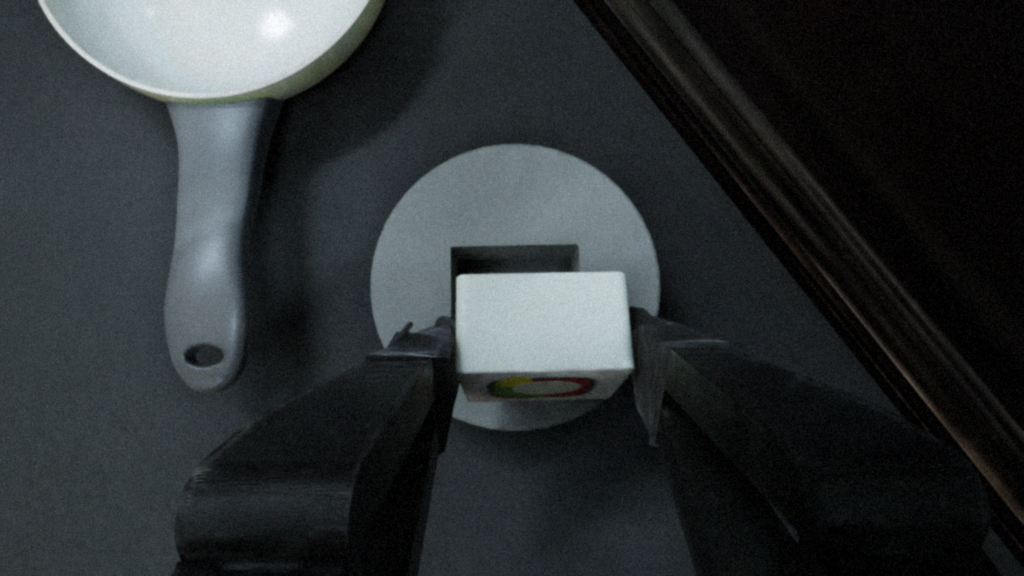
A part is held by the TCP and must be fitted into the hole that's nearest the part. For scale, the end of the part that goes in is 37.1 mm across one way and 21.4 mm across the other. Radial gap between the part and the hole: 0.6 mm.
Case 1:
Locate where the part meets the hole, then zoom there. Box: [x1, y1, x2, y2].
[390, 150, 750, 510]
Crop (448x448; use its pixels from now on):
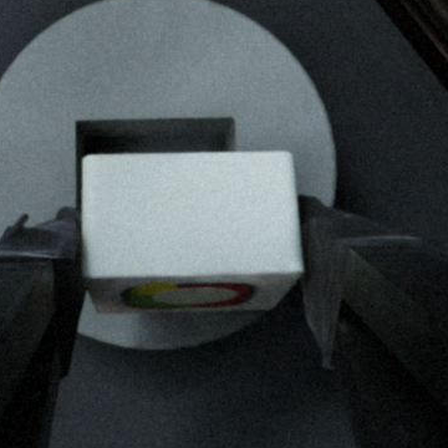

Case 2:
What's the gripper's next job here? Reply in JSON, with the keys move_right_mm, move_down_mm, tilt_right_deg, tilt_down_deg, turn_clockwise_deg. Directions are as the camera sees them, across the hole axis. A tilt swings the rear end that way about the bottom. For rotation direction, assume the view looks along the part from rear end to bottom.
{"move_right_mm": -5.6, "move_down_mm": -23.6, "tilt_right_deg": 0, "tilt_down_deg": 12, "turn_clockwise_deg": 0}

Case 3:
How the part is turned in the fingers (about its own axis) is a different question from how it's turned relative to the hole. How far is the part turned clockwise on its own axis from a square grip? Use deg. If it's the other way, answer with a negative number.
-1

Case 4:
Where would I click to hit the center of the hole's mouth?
(156, 165)

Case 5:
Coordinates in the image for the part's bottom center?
(183, 263)

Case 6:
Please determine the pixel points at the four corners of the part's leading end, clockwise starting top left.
(96, 218), (266, 214), (274, 310), (97, 314)

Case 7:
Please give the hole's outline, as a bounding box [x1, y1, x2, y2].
[75, 116, 238, 214]

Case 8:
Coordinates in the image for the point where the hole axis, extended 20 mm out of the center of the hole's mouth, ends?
(157, 151)

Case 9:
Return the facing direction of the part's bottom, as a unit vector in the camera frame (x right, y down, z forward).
[-0.01, 0.34, 0.94]

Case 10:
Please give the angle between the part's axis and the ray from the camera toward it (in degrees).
14°

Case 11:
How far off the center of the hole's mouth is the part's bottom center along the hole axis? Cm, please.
Unclear when looking along the axis: about 1.20 to 3.20 cm. A look from the side would settle it.

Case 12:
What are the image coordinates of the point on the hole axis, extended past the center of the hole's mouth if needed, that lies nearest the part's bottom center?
(157, 152)

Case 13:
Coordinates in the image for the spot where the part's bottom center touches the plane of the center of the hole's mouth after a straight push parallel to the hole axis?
(180, 264)
